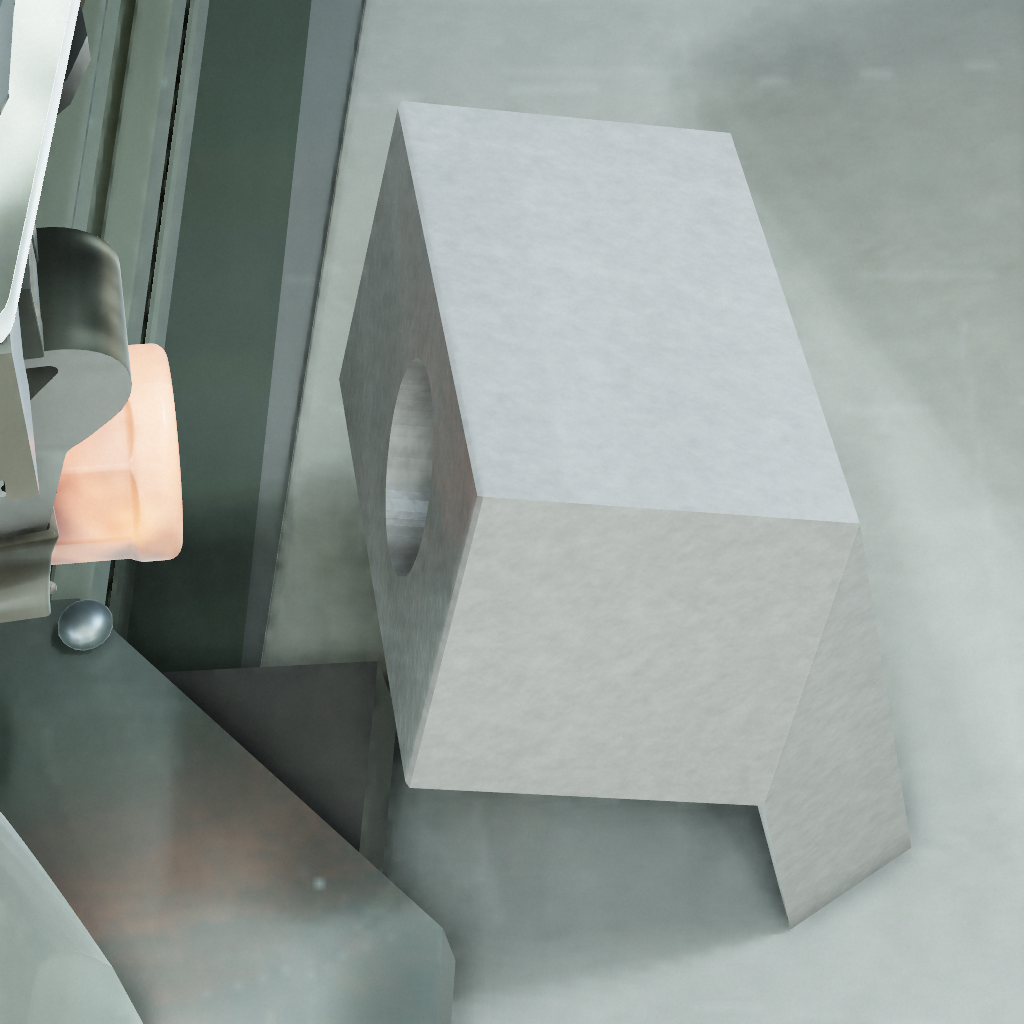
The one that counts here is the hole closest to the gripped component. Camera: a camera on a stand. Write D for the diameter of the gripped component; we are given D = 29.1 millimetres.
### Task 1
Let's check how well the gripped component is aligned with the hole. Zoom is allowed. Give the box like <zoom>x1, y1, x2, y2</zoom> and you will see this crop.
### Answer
<zoom>0, 170, 550, 720</zoom>
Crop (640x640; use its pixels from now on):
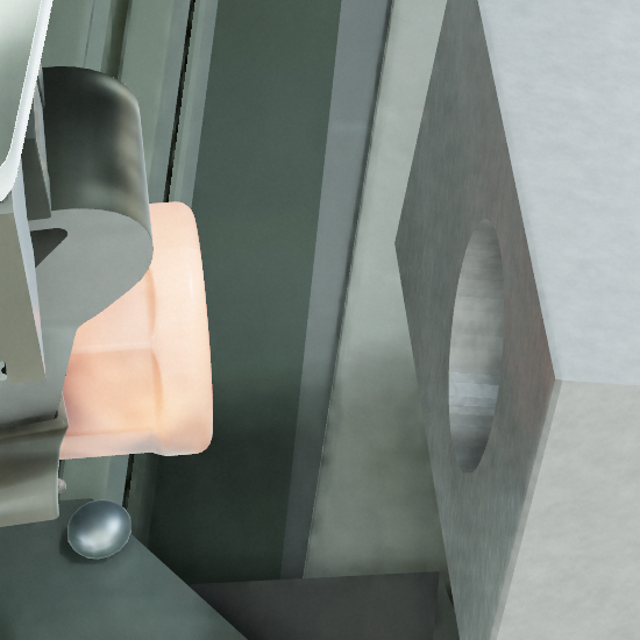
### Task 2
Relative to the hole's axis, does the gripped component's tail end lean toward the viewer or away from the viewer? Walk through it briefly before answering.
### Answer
If it were straight, the gripped component would be seen about 82° from end-on
It's seen about 87° from end-on
Its tail end leans 87 - 82 = 5° away from the viewer, so its leading end points toward the viewer
=> Away
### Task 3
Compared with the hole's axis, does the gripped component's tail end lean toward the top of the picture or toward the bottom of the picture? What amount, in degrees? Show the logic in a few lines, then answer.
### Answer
Leading end at (202, 326)
10 mm back along its center line: (115, 333)
If it were straight, that would be at (115, 320)
The difference has a component of 13.2 px toward the bottom of the picture
At about 8.73 px/mm, that's 13.2 / 8.73 = 1.5 mm
Its tail end leans asin(1.5 / 10) = 9° that way, so its leading end points toward the top of the picture
=> 9° down
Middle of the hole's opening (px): (475, 347)
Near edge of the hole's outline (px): (502, 349)
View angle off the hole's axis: 78°
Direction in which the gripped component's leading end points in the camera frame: [0.99, -0.08, 0.15]
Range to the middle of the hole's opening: 47.9 cm
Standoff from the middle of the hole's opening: 32.2 mm
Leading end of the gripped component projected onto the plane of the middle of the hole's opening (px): (475, 346)
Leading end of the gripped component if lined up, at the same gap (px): (202, 327)
